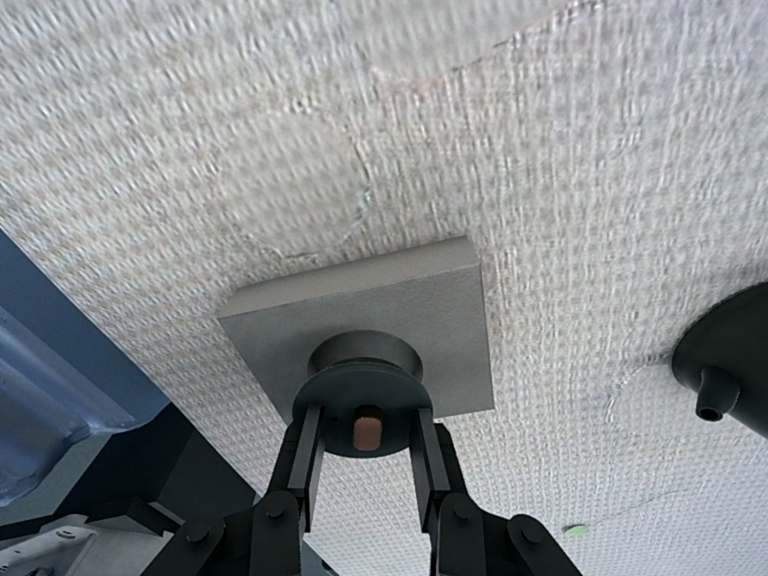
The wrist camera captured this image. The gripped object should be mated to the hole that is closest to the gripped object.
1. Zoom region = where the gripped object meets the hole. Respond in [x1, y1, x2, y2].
[260, 250, 490, 480]
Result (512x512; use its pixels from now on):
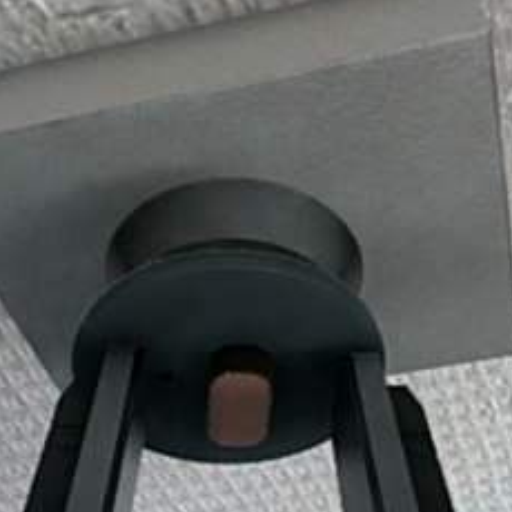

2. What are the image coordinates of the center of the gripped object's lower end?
(231, 323)

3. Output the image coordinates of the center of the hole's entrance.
(234, 277)

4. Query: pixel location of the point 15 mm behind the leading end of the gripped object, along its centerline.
(229, 387)

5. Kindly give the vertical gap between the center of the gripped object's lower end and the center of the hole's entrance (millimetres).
24.0 mm

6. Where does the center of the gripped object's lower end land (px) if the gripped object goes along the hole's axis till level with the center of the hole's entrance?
(235, 241)

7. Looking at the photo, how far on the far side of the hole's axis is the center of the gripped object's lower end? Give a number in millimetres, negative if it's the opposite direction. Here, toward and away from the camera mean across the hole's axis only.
-12.2

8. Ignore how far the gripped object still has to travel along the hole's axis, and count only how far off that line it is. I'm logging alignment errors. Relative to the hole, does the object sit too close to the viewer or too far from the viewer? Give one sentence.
It sits too close to the viewer.

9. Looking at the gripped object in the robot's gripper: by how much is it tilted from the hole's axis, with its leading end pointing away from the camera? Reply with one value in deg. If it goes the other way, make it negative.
1

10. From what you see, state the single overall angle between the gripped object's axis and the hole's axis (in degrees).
1 deg
